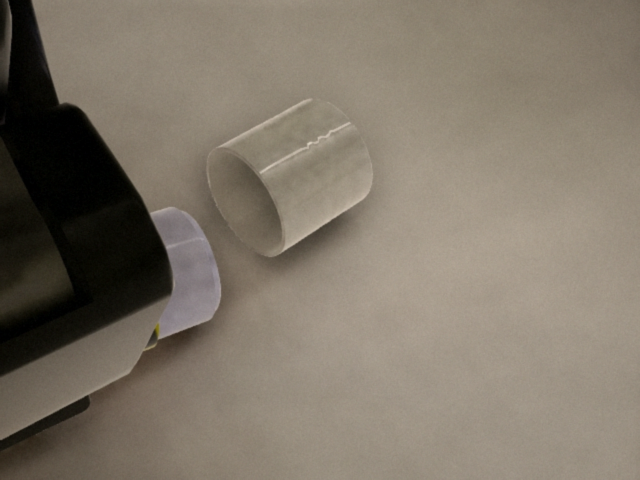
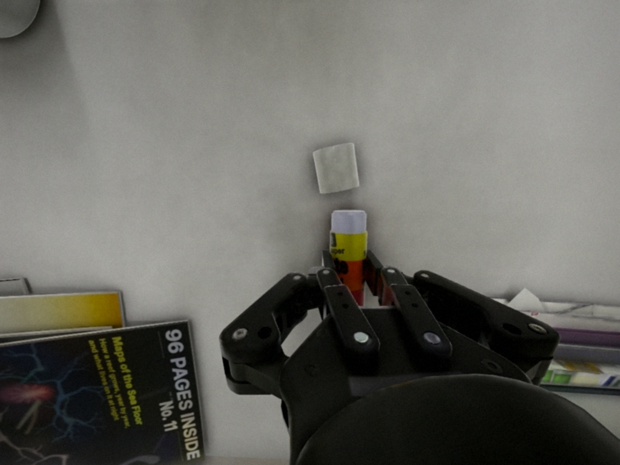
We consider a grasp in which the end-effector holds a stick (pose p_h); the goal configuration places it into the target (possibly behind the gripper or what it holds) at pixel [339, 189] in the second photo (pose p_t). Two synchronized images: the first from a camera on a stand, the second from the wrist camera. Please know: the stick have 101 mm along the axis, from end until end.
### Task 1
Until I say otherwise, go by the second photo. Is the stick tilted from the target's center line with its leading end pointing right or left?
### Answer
Right

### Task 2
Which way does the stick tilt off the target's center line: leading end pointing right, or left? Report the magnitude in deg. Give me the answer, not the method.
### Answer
Right, 10°

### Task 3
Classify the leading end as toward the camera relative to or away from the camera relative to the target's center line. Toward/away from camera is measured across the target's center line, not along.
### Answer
Away

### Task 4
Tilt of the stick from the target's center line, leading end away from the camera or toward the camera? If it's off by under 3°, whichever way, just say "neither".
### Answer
Away

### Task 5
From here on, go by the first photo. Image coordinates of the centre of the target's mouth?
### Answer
[244, 203]

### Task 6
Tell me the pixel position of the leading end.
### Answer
[196, 261]

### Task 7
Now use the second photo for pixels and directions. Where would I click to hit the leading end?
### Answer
[348, 210]

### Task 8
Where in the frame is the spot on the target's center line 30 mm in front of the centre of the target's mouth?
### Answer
[345, 227]

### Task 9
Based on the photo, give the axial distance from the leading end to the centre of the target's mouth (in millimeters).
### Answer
18.2 mm

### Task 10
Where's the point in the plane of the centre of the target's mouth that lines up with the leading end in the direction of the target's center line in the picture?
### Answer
[345, 187]

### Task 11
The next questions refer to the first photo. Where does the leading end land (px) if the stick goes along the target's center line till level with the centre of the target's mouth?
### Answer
[258, 223]

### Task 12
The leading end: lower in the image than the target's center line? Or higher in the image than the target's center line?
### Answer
Lower

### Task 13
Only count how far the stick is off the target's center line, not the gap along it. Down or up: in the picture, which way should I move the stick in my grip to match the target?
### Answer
up

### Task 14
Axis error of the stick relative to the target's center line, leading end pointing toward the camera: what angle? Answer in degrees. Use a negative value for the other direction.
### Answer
1

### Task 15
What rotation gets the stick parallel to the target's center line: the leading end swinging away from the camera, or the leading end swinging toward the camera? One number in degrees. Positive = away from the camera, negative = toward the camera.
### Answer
1
